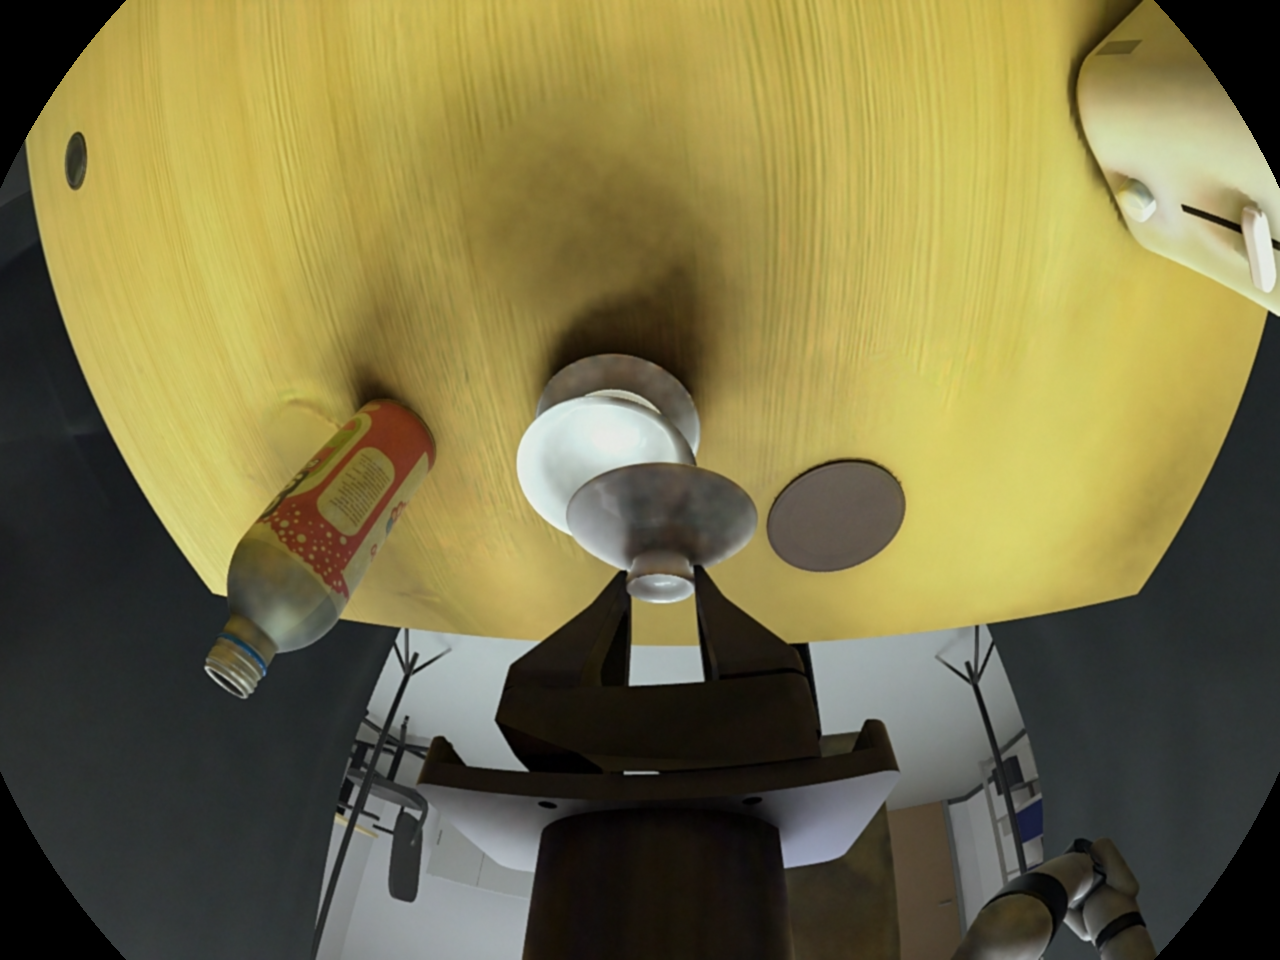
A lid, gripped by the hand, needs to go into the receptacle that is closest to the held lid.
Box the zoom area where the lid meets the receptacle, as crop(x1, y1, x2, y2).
crop(510, 310, 960, 760)
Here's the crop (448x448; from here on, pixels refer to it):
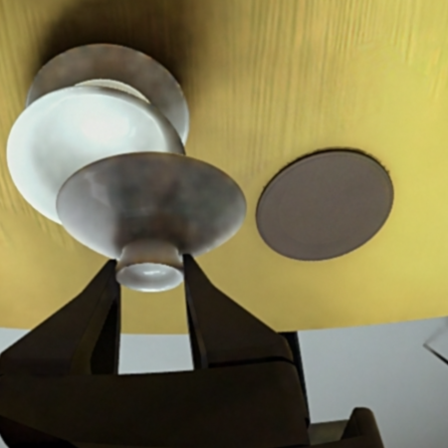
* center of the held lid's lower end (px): (151, 211)
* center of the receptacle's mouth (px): (95, 167)
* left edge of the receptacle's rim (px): (12, 154)
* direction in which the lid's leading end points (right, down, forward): [0.04, -0.78, 0.62]
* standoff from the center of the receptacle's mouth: 42.2 mm
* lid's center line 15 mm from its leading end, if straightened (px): (149, 239)
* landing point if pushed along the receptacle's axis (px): (155, 150)
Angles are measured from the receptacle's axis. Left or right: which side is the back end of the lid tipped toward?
Right
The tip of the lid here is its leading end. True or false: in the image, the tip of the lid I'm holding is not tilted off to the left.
False
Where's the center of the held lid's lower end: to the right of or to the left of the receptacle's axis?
right
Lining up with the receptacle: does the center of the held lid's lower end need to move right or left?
left
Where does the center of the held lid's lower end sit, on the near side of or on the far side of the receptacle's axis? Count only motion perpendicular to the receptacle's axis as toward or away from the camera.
near side
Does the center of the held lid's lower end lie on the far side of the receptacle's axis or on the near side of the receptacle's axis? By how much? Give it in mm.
14.9 mm to the near side
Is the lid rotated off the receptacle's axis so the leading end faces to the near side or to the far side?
near side
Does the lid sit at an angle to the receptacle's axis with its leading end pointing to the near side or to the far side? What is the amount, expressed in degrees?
14° to the near side
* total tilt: 15°
